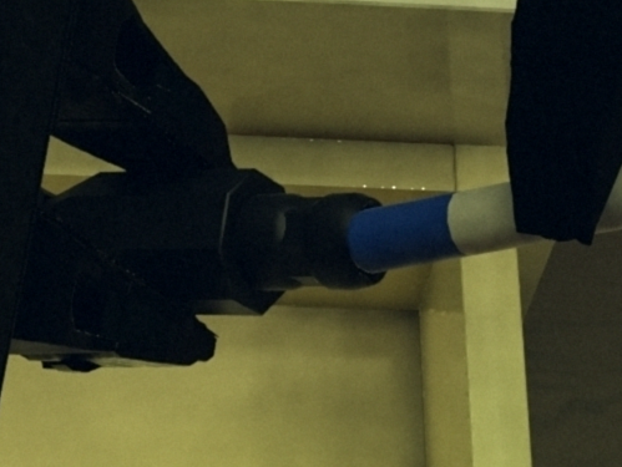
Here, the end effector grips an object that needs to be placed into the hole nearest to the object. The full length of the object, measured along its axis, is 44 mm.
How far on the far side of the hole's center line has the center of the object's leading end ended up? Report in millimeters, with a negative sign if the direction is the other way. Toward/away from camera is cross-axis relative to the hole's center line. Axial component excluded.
-7.2

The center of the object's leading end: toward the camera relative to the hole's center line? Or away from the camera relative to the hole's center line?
toward

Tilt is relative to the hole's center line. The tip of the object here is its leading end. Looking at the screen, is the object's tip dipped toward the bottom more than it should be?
Yes

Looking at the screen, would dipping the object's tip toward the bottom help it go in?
No

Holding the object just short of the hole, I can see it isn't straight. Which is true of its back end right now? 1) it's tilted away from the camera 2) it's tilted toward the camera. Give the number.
2

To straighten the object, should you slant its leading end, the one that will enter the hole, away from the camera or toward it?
toward

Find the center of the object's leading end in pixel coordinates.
(361, 242)

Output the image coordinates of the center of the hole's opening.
(372, 242)

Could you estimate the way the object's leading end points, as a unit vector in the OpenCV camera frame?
[-0.82, 0.14, 0.55]

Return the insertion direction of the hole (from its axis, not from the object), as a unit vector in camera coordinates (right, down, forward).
[-0.87, 0.00, 0.50]

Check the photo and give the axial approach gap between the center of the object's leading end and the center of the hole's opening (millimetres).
2.4

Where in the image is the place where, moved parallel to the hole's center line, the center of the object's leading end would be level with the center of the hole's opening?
(347, 242)

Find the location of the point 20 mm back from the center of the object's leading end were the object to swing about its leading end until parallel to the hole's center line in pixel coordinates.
(490, 242)
